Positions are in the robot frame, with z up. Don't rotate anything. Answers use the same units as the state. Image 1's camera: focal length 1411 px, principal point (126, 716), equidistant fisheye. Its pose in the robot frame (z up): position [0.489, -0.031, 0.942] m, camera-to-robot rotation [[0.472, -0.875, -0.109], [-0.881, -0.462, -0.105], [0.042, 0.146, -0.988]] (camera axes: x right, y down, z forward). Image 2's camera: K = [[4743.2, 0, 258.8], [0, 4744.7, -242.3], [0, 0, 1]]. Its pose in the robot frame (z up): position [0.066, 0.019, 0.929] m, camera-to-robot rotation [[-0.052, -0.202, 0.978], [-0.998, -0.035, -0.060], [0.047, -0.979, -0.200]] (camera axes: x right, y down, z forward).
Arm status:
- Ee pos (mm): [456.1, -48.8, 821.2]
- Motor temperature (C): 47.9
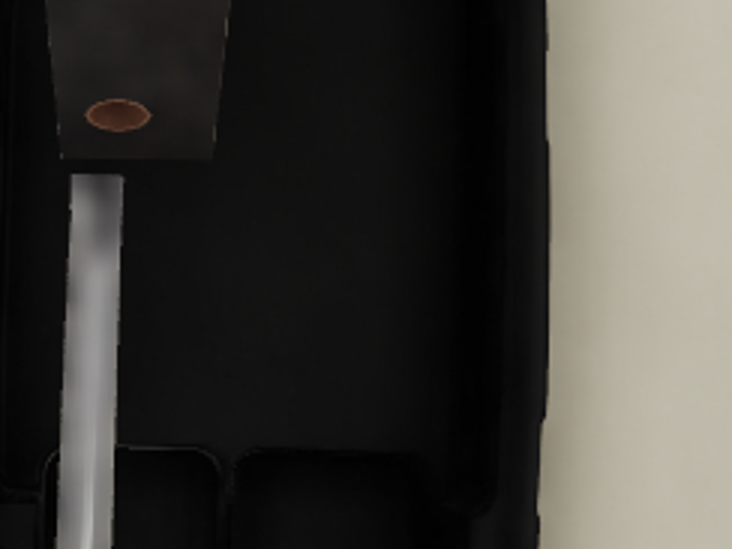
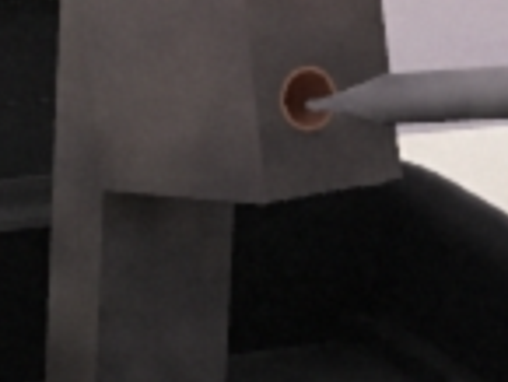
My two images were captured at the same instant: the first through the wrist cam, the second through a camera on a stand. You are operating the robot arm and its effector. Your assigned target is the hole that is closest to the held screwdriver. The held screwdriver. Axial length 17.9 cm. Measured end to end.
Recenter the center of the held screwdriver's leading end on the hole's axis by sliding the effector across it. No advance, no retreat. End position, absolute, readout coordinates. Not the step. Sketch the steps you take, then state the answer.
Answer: Now at [456.1, -48.8, 821.2]
Move by [0.9, -1.7, 0.1]
x: 456.1 + 0.9 = 457.0
y: -48.8 - 1.7 = -50.5
z: 821.2 + 0.1 = 821.3
Answer: [457.0, -50.5, 821.3]
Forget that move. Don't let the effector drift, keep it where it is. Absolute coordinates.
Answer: [456.1, -48.8, 821.2]
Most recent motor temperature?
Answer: 47.9 C
